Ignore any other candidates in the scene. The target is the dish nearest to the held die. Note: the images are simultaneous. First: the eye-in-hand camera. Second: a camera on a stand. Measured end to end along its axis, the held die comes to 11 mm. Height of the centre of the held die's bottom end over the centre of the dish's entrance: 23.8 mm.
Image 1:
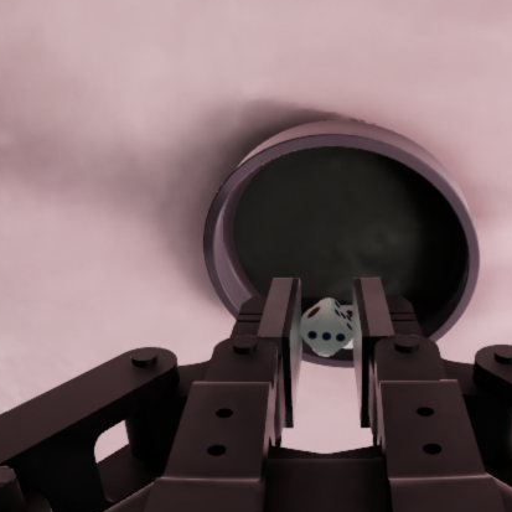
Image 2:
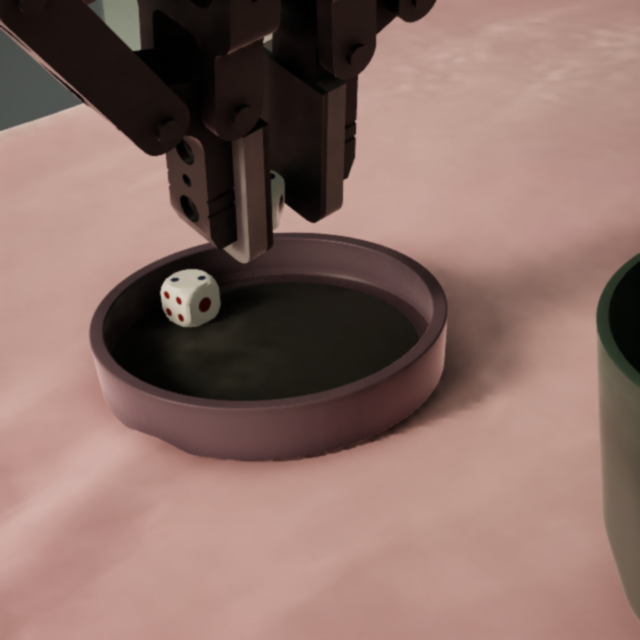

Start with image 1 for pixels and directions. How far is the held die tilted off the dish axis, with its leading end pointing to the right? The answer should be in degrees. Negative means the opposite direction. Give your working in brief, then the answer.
Leading end at [327, 318]
10 mm back along its center line: [326, 335]
If it were straight, that would be at [322, 343]
The difference has a component of 2.7 px to the right
At about 3.98 px/mm, that's 2.7 / 3.98 = 0.7 mm
Its tail end leans asin(0.7 / 10) = 4° that way, so its leading end points to the left
Final answer: -4

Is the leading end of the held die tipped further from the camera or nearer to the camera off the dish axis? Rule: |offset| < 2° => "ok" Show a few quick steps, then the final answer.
If it were straight, the held die would be seen about 40° from end-on
It's seen about 25° from end-on
Its tail end leans 40 - 25 = 15° nearer to the camera, so its leading end points further from the camera
Final answer: Further

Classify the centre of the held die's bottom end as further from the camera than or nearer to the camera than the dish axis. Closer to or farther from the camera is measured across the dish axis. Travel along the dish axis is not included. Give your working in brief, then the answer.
Image 1: leading end at [327, 318], dish at [338, 265]
Image 2: leading end at [257, 218], dish at [267, 312]
Let g be the gap along the axis, d the offset away from image 1's camera, and s the offset to the right in image 1
s ≈ -0.1 mm
In image 1 it looks 14.3 mm out along the axis: 0.57 g + 0.82 d = 14.3
In image 2 it looks 21.2 mm out along the axis: 0.88 g + 0.44 d - 0.21 s = 21.2
Solving: g = 23.5 mm, d = 1.1 mm
Final answer: Further
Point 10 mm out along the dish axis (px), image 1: [334, 285]
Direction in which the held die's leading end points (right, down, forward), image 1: [0.00, -0.27, 0.96]
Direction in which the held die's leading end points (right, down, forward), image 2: [-0.01, 0.71, 0.70]
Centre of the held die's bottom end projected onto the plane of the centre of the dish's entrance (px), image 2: [266, 310]
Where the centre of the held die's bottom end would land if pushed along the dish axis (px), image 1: [337, 268]
